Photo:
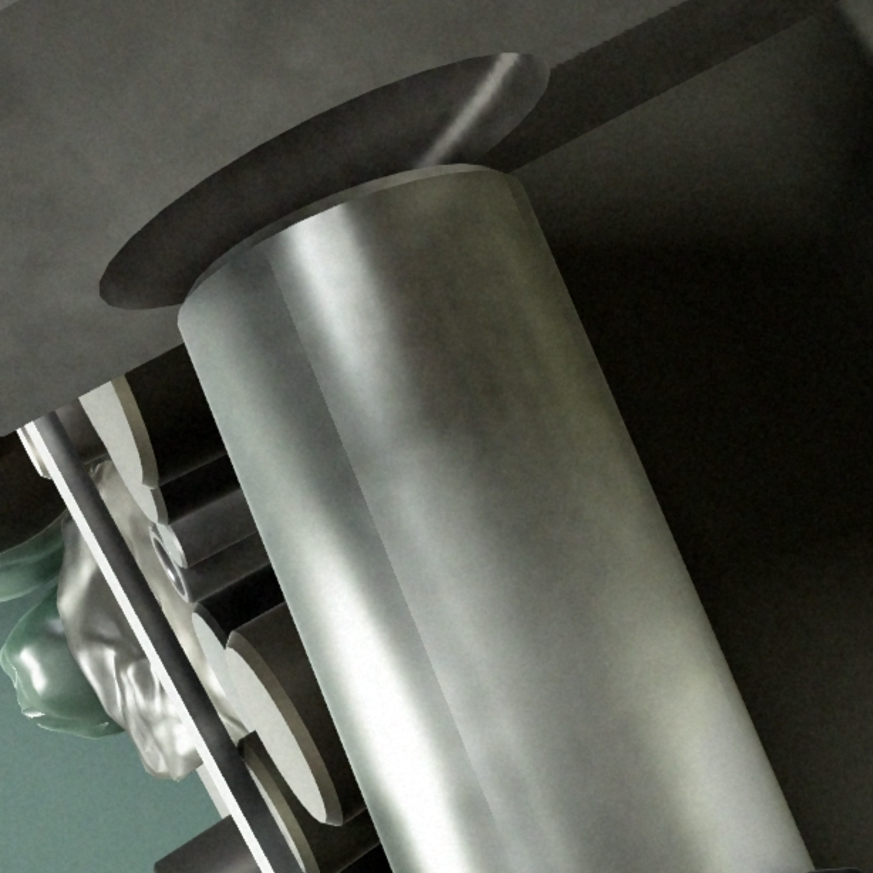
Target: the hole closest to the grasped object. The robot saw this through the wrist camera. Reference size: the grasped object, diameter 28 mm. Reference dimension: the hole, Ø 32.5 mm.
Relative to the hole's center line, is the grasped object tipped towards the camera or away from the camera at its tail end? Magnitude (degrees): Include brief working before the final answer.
If it were straight, the grasped object would be seen about 80° from end-on
It's seen about 74° from end-on
Its tail end leans 80 - 74 = 6° towards the camera, so its leading end points away from the camera
Answer: Towards, 6°

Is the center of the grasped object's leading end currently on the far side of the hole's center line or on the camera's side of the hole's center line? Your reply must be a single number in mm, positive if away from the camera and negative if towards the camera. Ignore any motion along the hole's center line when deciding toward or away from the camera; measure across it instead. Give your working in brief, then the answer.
Leading end at [348, 250], hole at [329, 196]
Gap along the axis ≈ 1.9 mm
Pushed straight in, it lands at [336, 227]
Its miss has a component of 31.2 px away from the camera
Scale that way ≈ 3.11 px/mm
Offset = 31.2 / 3.11 = 10.0 mm
Answer: 10.0

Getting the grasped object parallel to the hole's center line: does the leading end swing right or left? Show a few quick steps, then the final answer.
Leading end at [348, 250]
30 mm back along its center line: [497, 615]
If it were straight, that would be at [523, 596]
The difference has a component of 30.5 px left
At about 13.12 px/mm, that's 30.5 / 13.12 = 2.3 mm
Its tail end leans asin(2.3 / 30) = 4° that way, so its leading end points right
Answer: Left
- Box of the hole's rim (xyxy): [99, 53, 550, 309]
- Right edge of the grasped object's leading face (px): [517, 179]
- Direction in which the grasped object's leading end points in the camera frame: [-0.38, -0.92, 0.08]
